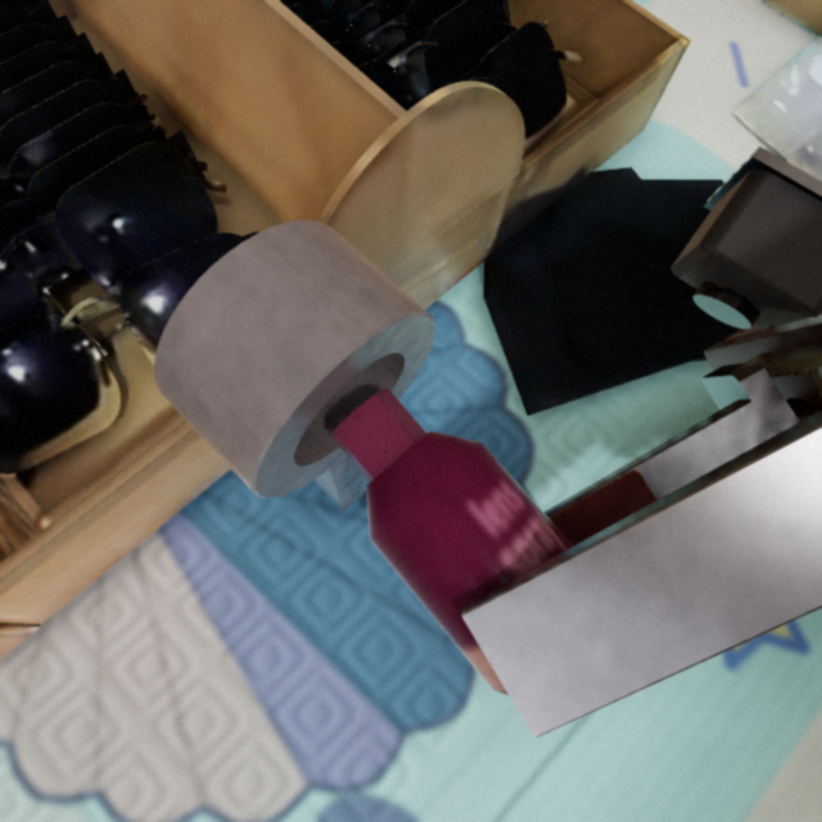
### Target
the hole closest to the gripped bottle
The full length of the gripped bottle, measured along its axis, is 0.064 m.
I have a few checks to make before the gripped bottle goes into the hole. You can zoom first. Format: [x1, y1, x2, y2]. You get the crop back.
[240, 220, 600, 580]
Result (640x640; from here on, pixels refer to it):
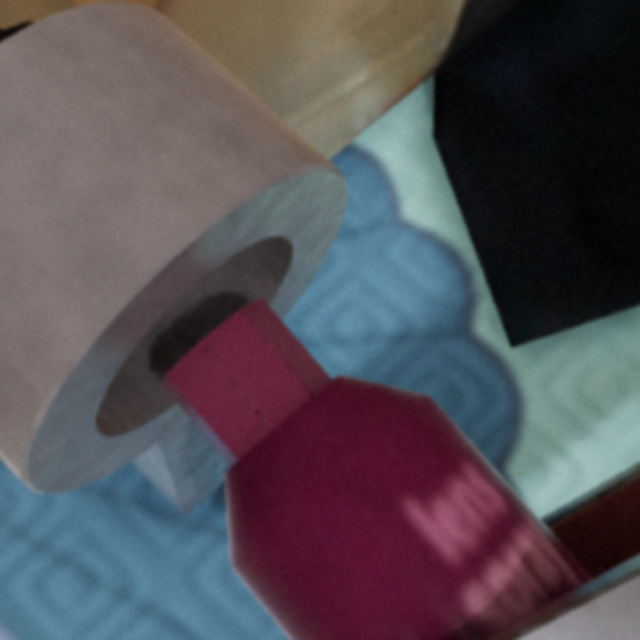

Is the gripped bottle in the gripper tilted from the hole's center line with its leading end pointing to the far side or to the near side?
near side

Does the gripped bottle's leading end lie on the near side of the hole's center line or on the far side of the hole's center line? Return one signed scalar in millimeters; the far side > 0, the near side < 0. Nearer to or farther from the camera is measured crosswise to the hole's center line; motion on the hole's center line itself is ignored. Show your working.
Leading end at (211, 341), hole at (198, 338)
Gap along the axis ≈ 2.4 mm
Pushed straight in, it lands at (197, 328)
Its miss has a component of 8.0 px to the near side
Scale that way ≈ 2.35 px/mm
Offset = 8.0 / 2.35 = 3.4 mm
So: -3.4

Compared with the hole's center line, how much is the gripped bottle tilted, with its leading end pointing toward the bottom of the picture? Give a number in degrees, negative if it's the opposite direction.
-5
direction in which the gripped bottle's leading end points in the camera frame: [-0.65, -0.76, 0.07]
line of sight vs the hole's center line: 74°
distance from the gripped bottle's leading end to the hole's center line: 3.5 mm
